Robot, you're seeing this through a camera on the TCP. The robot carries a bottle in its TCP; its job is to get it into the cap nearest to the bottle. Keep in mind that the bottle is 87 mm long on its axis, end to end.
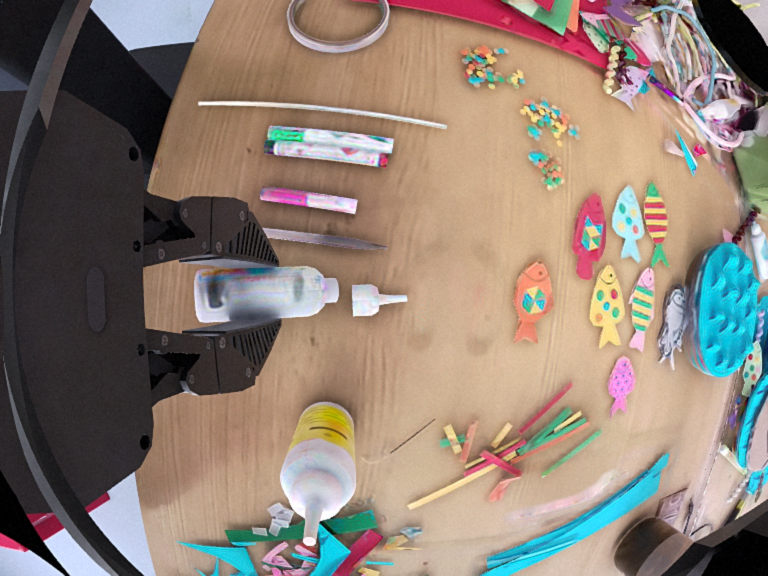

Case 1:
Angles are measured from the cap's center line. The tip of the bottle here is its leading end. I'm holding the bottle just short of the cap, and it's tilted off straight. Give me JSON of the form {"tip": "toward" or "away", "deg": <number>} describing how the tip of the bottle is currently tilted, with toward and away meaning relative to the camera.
{"tip": "away", "deg": 21}
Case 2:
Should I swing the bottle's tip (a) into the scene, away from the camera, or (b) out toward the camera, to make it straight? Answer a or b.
b
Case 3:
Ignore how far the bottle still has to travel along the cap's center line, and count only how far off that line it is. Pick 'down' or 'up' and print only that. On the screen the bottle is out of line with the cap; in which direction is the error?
up
